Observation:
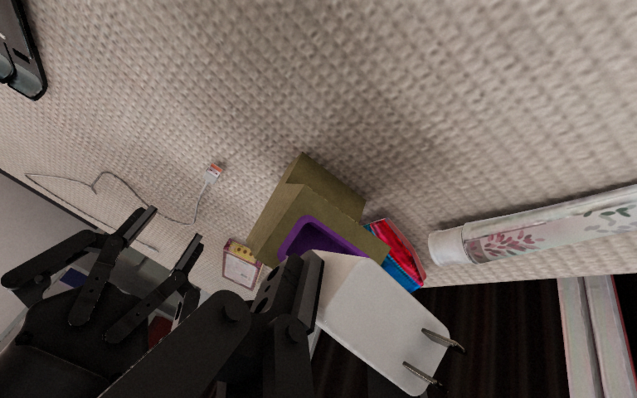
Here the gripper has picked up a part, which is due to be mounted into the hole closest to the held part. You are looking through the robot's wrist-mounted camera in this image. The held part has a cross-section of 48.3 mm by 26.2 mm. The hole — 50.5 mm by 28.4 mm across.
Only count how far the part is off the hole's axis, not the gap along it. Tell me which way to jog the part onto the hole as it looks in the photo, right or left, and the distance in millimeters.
Right, 15 millimeters
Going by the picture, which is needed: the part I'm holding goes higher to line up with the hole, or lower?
higher
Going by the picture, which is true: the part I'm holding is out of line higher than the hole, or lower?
lower
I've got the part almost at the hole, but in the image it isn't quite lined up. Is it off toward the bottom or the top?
bottom
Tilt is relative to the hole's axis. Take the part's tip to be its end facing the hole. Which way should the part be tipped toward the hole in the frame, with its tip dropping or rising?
rising
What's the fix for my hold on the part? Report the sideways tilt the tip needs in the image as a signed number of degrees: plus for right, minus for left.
5°
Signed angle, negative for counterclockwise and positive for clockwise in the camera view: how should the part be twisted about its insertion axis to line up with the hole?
-7°
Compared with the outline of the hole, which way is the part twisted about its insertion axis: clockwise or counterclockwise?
It's twisted clockwise.
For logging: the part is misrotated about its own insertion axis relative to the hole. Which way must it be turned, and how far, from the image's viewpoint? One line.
counterclockwise 7 degrees
